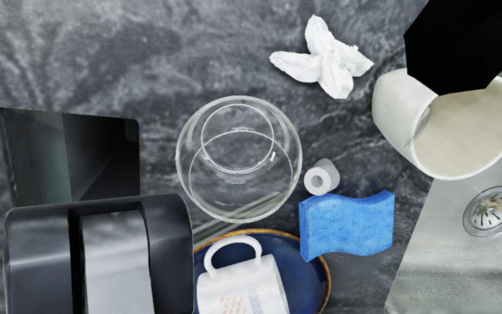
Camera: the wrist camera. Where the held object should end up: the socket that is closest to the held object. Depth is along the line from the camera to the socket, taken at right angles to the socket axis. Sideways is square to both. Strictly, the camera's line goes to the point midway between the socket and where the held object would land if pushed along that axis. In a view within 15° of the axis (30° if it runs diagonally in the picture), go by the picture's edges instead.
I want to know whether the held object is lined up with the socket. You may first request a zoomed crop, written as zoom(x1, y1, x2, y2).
zoom(230, 130, 350, 250)
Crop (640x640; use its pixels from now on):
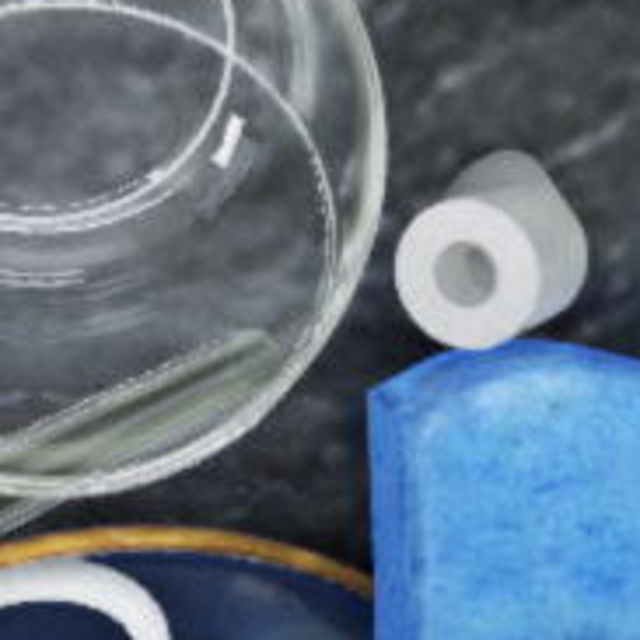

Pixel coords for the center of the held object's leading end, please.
(255, 359)

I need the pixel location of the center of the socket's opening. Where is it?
(465, 274)

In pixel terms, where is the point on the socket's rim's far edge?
(436, 286)

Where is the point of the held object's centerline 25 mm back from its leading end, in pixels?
(177, 398)

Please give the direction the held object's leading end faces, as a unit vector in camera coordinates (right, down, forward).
[0.52, -0.12, 0.85]

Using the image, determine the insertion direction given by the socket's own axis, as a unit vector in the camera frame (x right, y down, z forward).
[0.53, -0.09, 0.84]

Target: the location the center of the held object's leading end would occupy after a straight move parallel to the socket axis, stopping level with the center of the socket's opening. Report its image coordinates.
(472, 269)

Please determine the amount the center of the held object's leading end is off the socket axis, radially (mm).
2

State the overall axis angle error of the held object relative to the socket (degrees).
2
